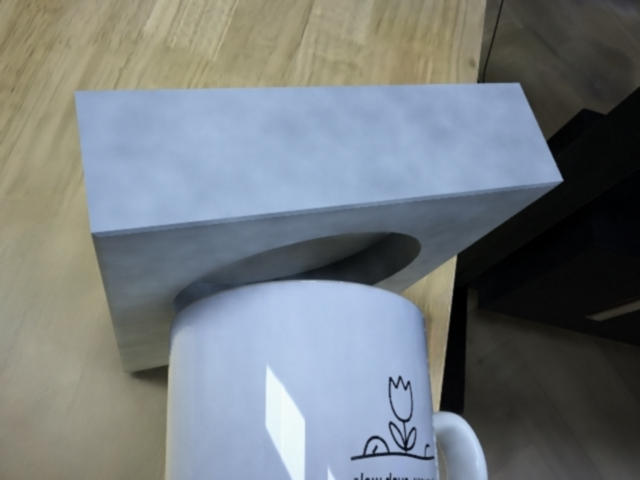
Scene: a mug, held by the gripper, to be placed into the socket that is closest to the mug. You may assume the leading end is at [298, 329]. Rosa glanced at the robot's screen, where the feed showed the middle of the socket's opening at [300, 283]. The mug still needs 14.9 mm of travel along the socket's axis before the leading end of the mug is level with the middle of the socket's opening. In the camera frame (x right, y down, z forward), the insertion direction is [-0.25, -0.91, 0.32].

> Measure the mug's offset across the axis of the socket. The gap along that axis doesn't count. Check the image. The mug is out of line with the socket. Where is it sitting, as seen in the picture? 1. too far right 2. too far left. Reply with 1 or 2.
2

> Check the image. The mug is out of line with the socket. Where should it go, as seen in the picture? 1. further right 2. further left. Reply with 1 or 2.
1

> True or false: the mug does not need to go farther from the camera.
True

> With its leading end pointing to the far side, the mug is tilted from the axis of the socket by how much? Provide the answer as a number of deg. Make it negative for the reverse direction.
10

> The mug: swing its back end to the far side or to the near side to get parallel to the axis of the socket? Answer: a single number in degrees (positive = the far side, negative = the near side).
10

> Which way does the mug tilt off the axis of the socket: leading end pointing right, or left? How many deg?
11° right

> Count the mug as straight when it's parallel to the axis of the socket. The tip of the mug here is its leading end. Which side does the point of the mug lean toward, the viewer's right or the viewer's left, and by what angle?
The viewer's right, 11°
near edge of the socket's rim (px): [292, 243]
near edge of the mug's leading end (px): [289, 277]
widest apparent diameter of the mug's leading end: 253 px
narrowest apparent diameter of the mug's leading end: 86 px
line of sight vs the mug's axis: 71°
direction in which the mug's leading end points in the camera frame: [-0.05, -0.87, 0.49]
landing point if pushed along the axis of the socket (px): [288, 288]
